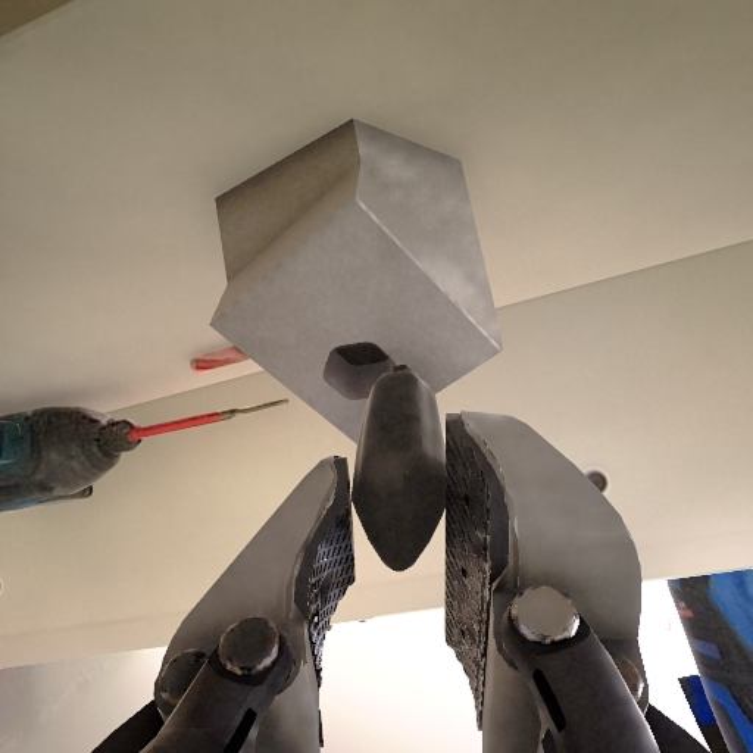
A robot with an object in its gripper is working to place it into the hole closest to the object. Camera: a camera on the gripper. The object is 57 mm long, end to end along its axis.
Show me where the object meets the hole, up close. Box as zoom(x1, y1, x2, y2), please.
zoom(210, 230, 590, 610)
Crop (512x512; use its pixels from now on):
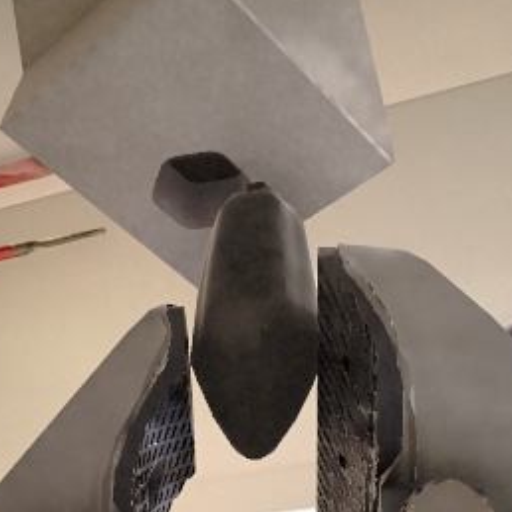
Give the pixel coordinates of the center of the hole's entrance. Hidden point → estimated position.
[201, 191]
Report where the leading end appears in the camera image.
[257, 193]
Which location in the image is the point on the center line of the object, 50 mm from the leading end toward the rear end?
[255, 410]
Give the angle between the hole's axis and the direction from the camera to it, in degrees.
38°
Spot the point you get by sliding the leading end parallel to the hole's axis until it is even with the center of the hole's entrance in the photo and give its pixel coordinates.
[257, 179]
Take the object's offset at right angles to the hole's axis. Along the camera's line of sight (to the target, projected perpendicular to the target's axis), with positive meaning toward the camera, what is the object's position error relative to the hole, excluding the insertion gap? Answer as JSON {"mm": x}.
{"mm": 4}
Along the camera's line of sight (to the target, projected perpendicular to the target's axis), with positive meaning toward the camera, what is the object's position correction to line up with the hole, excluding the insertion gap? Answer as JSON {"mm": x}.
{"mm": -4}
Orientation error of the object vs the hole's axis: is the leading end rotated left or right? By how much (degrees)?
0°
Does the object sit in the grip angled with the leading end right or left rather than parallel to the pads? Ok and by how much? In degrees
Right, 1°
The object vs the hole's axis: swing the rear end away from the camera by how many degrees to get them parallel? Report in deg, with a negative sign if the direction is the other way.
1
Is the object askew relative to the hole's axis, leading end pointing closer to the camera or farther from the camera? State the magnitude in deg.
Farther, 1°
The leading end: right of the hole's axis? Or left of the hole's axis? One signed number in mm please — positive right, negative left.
10
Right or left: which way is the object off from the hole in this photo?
It's off to the right.
